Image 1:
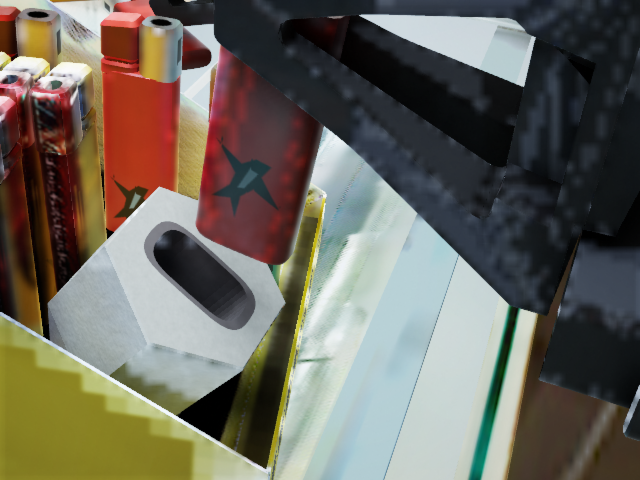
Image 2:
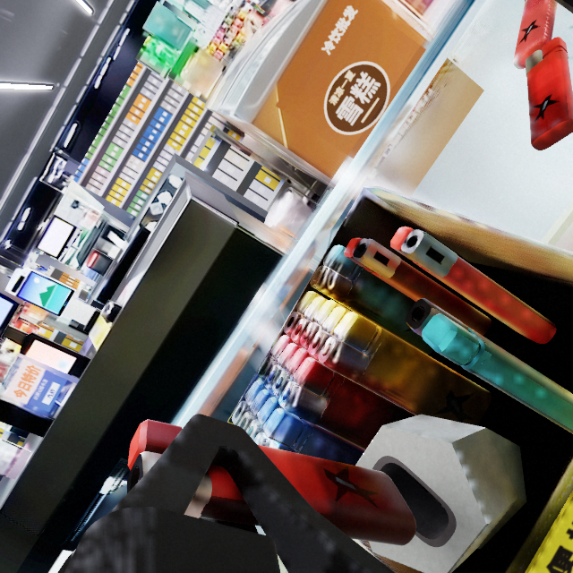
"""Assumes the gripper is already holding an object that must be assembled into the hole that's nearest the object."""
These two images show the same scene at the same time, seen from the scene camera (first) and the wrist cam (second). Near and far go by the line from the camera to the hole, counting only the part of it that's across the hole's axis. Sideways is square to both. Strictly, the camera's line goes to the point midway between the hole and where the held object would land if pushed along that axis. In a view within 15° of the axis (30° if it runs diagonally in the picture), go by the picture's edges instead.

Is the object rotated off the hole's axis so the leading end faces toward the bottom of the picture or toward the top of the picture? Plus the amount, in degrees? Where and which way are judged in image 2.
26 deg down

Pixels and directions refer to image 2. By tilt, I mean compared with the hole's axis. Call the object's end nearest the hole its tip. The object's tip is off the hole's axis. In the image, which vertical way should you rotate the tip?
Up

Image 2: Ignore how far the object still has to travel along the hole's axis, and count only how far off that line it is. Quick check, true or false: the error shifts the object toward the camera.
True

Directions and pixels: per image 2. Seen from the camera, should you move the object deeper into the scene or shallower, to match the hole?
Deeper

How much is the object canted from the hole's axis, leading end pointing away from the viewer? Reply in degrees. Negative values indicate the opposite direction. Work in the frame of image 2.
-10

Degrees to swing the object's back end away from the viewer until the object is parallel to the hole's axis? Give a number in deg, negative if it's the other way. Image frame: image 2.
-10
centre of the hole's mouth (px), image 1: (201, 275)
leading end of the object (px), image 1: (243, 241)
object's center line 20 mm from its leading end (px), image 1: (256, 174)
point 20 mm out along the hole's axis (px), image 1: (246, 236)
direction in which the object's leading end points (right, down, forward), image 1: [-0.19, 0.72, 0.67]
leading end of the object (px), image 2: (395, 507)
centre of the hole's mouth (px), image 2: (410, 499)
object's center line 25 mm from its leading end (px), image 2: (327, 495)
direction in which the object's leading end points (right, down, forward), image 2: [0.84, 0.32, 0.44]
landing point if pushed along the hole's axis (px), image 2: (417, 495)
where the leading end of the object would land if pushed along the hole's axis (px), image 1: (209, 270)

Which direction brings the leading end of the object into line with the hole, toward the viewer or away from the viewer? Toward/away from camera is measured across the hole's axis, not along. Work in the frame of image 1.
toward
